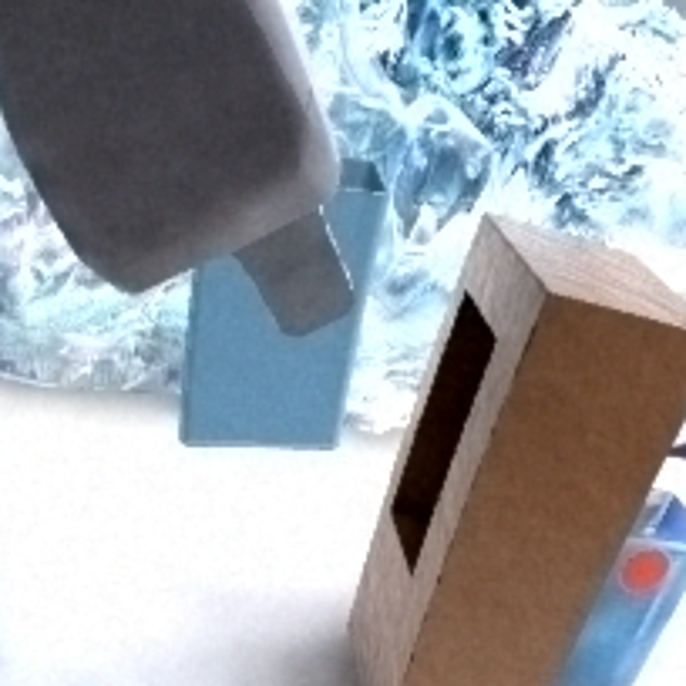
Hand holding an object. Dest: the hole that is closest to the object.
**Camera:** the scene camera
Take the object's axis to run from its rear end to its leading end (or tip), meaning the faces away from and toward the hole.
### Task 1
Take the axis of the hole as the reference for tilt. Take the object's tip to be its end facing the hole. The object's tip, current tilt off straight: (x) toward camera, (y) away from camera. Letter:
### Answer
x

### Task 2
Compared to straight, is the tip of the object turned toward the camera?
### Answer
Yes

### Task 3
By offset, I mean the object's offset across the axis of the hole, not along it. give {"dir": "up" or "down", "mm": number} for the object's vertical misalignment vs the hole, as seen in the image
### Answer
{"dir": "up", "mm": 28.6}

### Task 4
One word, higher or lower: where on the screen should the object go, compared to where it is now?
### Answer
lower

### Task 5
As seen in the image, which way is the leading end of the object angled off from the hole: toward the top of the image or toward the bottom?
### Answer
top
